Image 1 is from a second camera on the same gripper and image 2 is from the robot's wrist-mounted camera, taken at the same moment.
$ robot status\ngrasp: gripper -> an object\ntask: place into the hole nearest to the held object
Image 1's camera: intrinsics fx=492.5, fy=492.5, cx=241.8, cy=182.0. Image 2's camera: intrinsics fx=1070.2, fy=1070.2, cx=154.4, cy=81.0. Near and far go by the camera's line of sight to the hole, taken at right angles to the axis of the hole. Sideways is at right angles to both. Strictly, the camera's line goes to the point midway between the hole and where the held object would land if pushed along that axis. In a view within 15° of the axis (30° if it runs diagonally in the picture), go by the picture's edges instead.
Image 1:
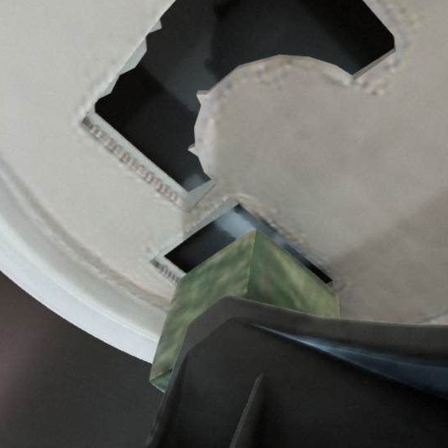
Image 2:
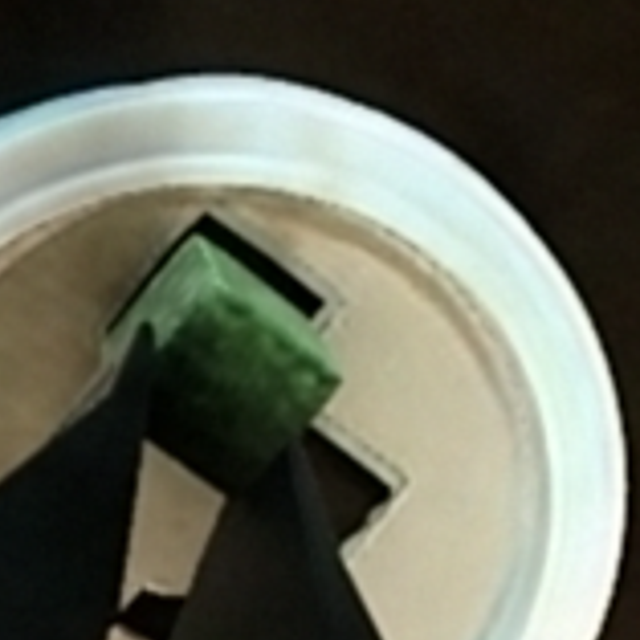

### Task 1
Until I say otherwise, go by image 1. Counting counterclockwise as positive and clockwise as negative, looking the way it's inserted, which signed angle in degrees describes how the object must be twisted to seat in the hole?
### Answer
2°
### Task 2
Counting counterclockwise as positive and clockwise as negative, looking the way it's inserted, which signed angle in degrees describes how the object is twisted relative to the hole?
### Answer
-2°
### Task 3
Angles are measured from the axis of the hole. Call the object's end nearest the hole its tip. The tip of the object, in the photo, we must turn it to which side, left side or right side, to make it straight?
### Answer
right
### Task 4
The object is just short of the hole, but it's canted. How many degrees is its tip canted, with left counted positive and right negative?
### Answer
+2°
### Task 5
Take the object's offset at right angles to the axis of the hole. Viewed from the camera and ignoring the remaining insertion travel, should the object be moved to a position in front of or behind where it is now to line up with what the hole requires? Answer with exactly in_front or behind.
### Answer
behind
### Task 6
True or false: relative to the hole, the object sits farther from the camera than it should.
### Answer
False
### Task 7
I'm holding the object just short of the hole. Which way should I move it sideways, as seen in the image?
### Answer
Left.
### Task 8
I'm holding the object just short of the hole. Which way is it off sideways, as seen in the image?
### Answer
Right.
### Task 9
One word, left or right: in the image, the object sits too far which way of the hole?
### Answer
right
